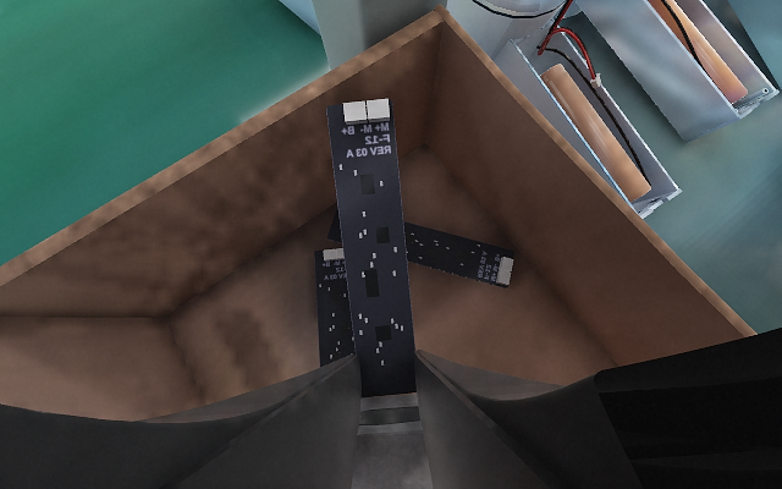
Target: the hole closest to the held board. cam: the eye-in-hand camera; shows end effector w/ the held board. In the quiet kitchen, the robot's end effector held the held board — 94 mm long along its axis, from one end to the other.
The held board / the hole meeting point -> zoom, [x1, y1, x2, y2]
[270, 200, 550, 480]
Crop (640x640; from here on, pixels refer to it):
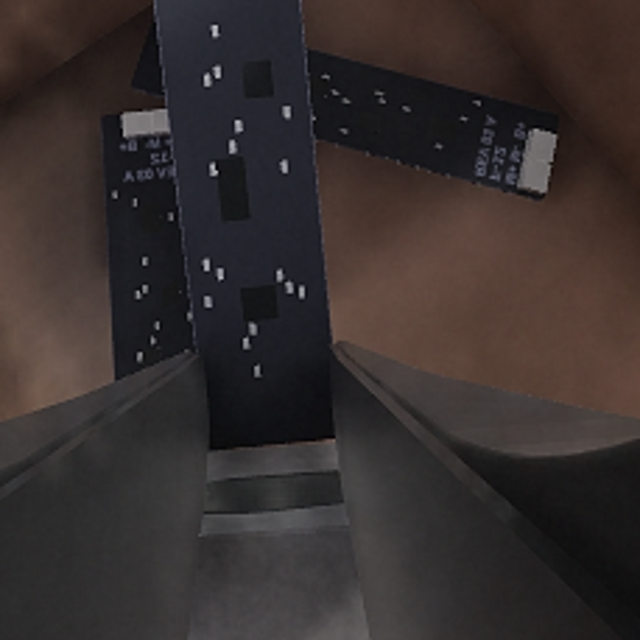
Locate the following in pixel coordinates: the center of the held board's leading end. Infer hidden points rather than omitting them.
(274, 443)
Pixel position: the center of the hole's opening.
(280, 492)
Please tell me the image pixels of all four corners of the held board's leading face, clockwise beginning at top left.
(208, 446), (341, 434), (341, 439), (207, 451)
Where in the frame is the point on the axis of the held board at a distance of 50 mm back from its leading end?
(240, 109)
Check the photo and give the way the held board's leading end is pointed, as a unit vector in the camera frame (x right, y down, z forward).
[0.10, 0.99, 0.13]
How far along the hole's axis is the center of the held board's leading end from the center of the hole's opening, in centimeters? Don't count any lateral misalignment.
0.17 cm
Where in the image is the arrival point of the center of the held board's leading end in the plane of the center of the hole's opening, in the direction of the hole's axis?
(275, 454)
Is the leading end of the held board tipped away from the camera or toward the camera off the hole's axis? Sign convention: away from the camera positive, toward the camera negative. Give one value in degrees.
2.9
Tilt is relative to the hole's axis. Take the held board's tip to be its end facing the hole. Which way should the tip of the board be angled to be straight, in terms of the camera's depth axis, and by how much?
Toward the camera, 2.9°
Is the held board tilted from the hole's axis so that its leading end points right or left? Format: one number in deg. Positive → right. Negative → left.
1.0
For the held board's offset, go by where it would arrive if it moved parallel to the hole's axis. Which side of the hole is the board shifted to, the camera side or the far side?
The far side, 8.7 mm.
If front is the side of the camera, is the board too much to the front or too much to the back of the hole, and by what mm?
Too much to the back, 8.7 mm.
